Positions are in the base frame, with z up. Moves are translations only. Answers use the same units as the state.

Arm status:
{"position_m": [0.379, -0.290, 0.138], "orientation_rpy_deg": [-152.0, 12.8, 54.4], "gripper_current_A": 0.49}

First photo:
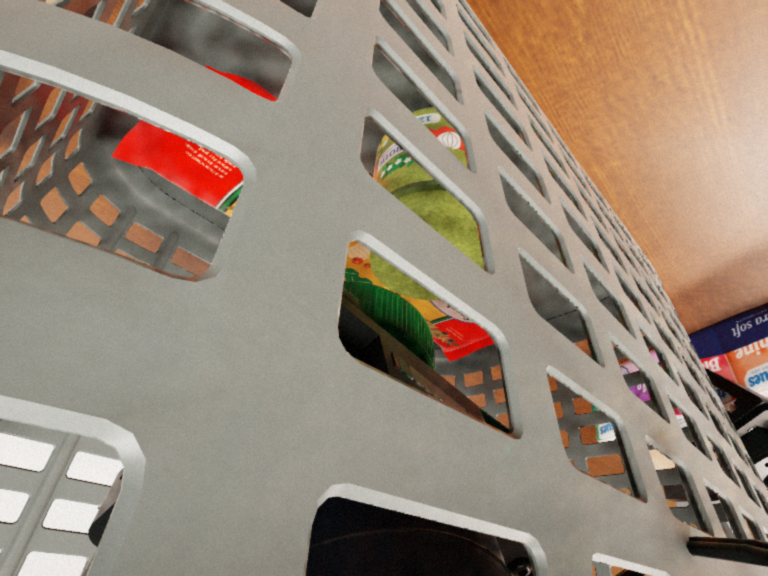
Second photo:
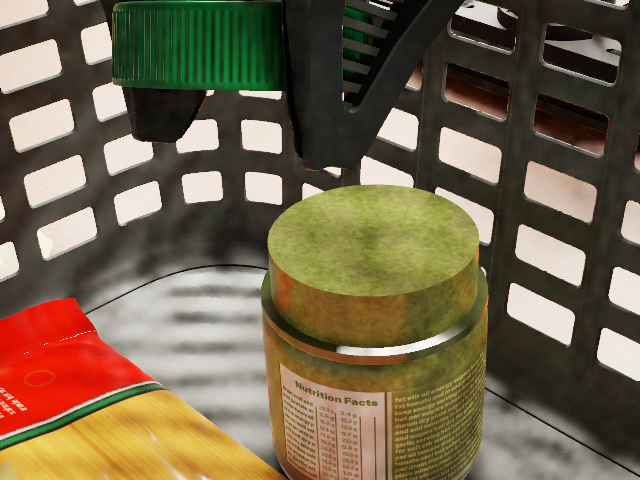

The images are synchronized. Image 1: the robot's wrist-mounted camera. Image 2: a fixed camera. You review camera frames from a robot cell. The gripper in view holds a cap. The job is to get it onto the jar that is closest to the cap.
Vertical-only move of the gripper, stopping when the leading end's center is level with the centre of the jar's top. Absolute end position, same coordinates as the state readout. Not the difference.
[0.379, -0.290, 0.091]
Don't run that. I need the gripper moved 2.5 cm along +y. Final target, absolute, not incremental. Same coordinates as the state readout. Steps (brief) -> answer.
Now at [0.379, -0.290, 0.138]
Move by [0.000, 0.025, 0.000]
x: 0.379 + 0.000 = 0.379
y: -0.290 + 0.025 = -0.265
z: 0.138 + 0.000 = 0.138
=> [0.379, -0.265, 0.138]
